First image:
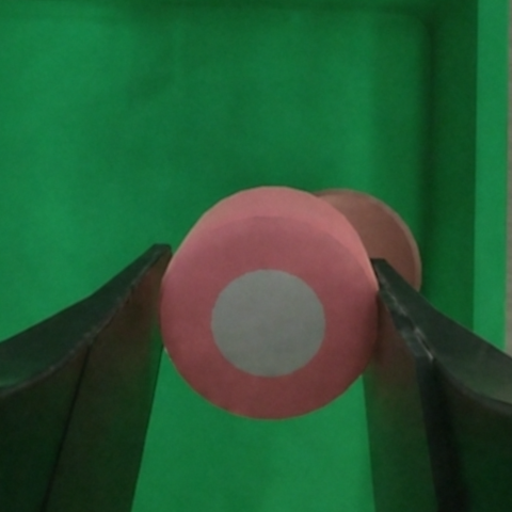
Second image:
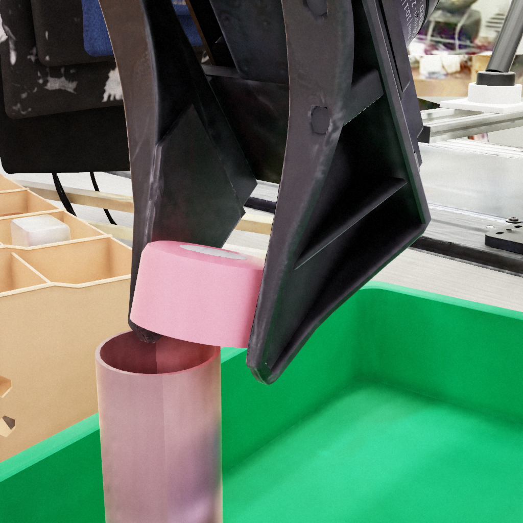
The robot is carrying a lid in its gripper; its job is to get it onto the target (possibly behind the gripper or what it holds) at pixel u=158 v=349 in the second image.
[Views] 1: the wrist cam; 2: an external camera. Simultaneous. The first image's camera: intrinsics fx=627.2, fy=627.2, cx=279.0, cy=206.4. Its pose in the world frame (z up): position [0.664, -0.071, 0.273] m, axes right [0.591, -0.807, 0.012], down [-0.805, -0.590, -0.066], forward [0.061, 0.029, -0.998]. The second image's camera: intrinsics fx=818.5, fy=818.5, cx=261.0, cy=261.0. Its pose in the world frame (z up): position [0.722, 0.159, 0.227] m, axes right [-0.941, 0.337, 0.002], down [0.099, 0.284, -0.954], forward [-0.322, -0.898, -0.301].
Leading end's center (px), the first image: (273, 281)
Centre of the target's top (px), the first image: (338, 271)
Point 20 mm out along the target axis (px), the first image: (348, 275)
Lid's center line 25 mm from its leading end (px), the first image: (268, 324)
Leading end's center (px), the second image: (199, 328)
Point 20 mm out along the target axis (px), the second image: (156, 292)
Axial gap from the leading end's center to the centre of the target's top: 10.3 mm
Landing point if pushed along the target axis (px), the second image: (199, 358)
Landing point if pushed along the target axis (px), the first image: (273, 279)
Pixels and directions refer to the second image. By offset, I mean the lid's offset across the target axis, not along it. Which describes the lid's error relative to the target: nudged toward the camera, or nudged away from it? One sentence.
It's nudged toward the camera.
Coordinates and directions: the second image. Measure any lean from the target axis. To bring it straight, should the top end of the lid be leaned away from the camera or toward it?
Lean it 10.7 degrees toward the camera.
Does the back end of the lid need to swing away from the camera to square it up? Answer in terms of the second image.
No
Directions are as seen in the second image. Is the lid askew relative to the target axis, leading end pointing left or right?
Left
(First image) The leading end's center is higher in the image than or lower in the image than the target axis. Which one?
Lower
